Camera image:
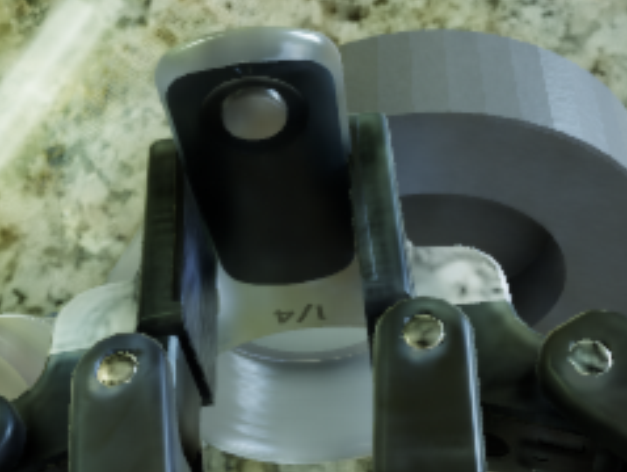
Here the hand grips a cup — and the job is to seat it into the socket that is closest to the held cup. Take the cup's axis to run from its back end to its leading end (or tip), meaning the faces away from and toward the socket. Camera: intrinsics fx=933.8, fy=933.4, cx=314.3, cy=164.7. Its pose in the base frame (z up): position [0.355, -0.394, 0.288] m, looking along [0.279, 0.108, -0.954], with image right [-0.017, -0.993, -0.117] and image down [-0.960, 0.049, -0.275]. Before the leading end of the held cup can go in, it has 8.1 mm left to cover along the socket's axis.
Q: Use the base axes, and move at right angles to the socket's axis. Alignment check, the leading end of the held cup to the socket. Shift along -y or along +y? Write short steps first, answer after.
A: Move right ≈ 26.8 mm, along [-0.03, -1.00, -0.06]
Move farther from the camera ≈ 4.6 mm, along [-0.47, 0.07, -0.88]
y: 26.8 × -1.0 + 4.6 × 0.07 = -26.5 mm
=> -y

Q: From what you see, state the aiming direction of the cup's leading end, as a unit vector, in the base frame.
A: [0.90, 0.10, -0.43]

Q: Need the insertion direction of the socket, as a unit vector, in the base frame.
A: [0.88, 0.00, -0.47]

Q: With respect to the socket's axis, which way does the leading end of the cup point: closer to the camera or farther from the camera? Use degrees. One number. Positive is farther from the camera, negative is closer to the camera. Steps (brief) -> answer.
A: If it were straight, the cup would be seen about 54° from end-on
It's seen about 56° from end-on
Its back end leans 56 - 54 = 2° farther from the camera, so its leading end points closer to the camera
=> -2

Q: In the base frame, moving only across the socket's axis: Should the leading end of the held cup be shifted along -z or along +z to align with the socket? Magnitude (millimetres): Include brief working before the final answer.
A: Move right ≈ 26.8 mm, along [-0.03, -1.00, -0.06]
Move farther from the camera ≈ 4.6 mm, along [-0.47, 0.07, -0.88]
z: 26.8 × -0.06 + 4.6 × -0.88 = -5.7 mm
=> -z, 5.7 mm

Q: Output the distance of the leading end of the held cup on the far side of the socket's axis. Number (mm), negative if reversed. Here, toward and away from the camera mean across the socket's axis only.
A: -4.6

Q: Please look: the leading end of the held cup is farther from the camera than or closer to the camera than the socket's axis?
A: closer

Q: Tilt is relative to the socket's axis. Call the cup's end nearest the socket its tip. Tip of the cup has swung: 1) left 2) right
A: 1

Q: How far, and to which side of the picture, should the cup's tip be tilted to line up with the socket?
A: 6° to the right
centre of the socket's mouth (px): (429, 283)
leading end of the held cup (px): (313, 299)
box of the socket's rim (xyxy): [296, 193, 566, 356]
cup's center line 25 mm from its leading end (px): (320, 399)
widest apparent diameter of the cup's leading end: 237 px
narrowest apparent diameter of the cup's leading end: 134 px
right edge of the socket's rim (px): (564, 283)
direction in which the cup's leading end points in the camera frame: [-0.06, -0.74, 0.67]
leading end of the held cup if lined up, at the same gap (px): (431, 311)
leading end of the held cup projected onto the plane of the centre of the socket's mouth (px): (314, 270)
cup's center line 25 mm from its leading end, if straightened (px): (308, 397)
